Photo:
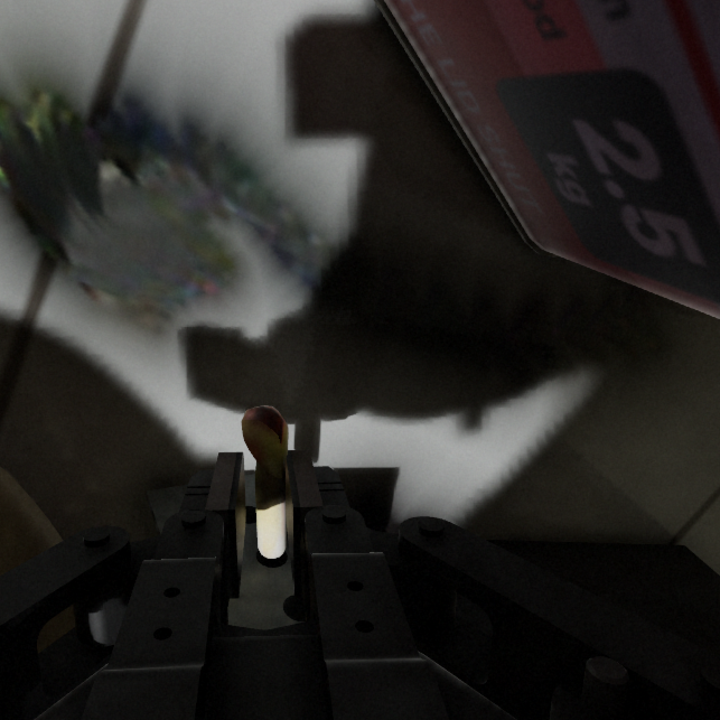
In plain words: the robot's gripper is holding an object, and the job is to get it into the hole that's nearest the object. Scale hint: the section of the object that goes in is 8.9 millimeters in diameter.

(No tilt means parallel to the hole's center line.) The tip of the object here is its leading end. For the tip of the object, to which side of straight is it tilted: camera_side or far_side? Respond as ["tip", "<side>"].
["tip", "far_side"]
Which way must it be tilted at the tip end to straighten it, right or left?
left
